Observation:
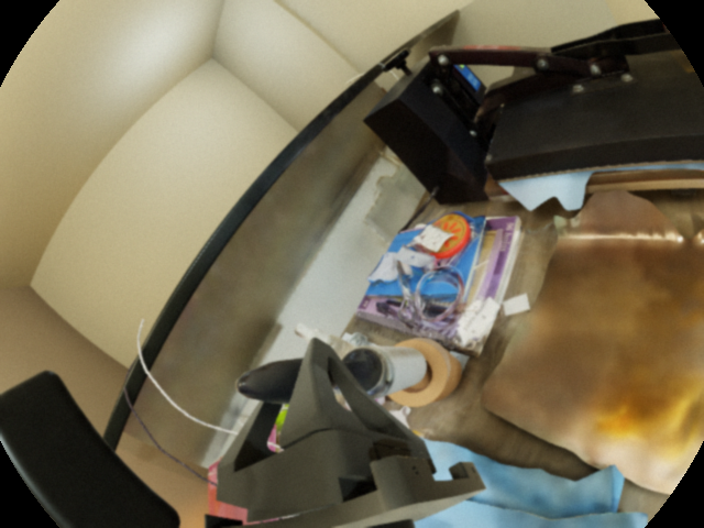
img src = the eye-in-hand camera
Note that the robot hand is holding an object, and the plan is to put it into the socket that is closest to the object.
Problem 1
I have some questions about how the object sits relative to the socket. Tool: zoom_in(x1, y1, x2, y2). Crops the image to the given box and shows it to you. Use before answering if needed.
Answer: zoom_in(310, 290, 460, 440)
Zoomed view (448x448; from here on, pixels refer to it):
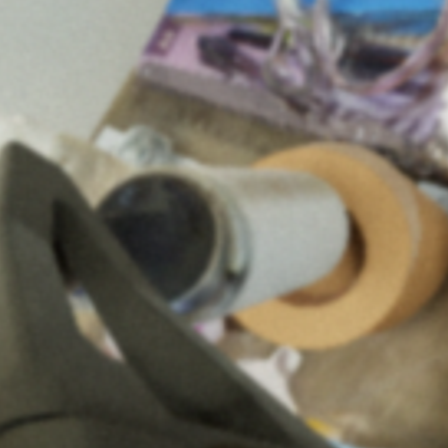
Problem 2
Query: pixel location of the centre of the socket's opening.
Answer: (306,251)
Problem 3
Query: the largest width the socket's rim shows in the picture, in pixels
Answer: 118
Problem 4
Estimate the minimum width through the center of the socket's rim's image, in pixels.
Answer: 113
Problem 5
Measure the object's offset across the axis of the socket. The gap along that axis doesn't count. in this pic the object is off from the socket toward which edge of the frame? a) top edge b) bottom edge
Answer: a
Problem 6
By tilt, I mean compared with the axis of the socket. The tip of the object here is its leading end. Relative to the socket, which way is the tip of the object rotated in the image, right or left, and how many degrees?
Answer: Right, 4 degrees
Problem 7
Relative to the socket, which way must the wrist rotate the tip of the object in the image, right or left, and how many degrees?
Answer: Left, 4 degrees
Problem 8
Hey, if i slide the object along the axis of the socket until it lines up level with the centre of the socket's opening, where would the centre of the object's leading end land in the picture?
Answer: (296,225)
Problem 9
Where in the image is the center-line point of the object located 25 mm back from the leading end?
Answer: (267,232)
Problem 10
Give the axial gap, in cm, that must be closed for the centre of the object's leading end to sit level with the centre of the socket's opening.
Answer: Hard to tell at this size: roughly 0.00 to 2.60 cm. A closer look would help.
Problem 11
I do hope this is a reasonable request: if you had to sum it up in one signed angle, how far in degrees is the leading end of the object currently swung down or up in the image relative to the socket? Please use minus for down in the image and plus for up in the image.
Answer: -6°
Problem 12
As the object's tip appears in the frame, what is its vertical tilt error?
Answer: Tip tilted down
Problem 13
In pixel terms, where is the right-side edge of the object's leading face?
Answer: (349,229)
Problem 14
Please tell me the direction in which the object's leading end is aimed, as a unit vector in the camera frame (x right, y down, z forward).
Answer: [0.48, 0.29, 0.83]
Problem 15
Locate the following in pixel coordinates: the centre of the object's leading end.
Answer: (291,228)
